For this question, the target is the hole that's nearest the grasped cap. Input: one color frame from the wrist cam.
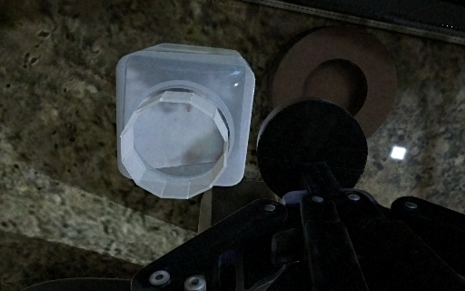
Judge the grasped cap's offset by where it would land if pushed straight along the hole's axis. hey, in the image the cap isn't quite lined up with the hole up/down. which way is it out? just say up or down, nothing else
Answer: down
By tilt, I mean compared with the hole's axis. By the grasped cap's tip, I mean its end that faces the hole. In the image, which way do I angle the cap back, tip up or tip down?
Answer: Tip up
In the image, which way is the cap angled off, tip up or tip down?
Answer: Tip down
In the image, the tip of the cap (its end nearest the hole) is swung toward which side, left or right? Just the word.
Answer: right
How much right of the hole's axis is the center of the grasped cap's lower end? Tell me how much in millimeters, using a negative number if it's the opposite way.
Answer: -47.3
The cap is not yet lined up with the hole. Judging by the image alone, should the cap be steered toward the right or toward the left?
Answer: Toward the right
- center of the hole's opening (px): (334, 93)
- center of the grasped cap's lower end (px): (305, 146)
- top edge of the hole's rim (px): (337, 58)
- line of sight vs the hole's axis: 21.6°
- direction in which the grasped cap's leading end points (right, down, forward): [0.08, -0.23, 0.97]
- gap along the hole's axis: 99.0 mm
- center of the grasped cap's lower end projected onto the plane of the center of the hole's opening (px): (277, 106)
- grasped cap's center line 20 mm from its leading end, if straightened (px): (315, 159)
